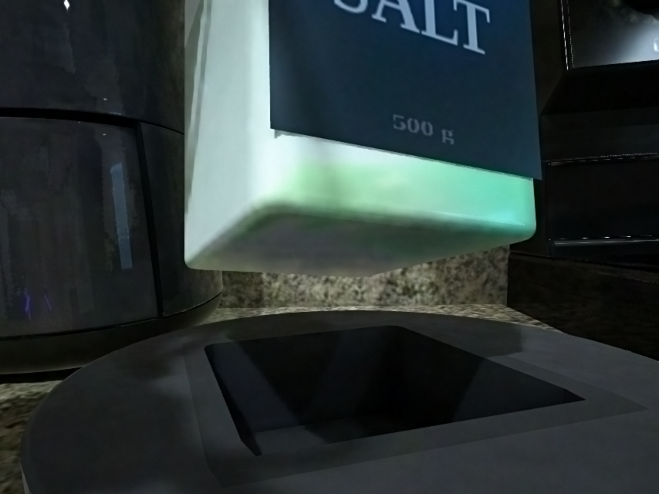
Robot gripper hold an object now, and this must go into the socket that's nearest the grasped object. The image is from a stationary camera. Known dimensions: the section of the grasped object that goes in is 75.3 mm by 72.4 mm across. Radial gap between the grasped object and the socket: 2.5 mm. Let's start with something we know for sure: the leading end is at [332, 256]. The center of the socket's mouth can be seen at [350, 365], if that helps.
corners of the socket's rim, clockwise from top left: [202, 344], [395, 324], [591, 398], [247, 458]
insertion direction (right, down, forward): [0.05, 0.99, 0.16]
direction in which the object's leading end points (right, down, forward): [0.01, 1.00, -0.09]
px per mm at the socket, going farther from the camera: 1.1
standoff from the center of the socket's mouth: 31.5 mm
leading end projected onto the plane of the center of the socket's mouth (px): [334, 362]
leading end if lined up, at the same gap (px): [348, 256]
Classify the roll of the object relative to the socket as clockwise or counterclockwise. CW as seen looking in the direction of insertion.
counterclockwise
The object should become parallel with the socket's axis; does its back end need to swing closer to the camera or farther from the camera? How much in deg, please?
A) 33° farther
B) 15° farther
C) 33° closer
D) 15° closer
D
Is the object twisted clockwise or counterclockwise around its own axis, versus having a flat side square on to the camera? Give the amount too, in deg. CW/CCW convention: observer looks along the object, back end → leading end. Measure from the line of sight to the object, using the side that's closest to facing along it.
counterclockwise, 31°
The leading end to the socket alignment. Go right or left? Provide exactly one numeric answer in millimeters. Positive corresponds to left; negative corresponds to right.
-4.5
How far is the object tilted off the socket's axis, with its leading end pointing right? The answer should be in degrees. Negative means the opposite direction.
1
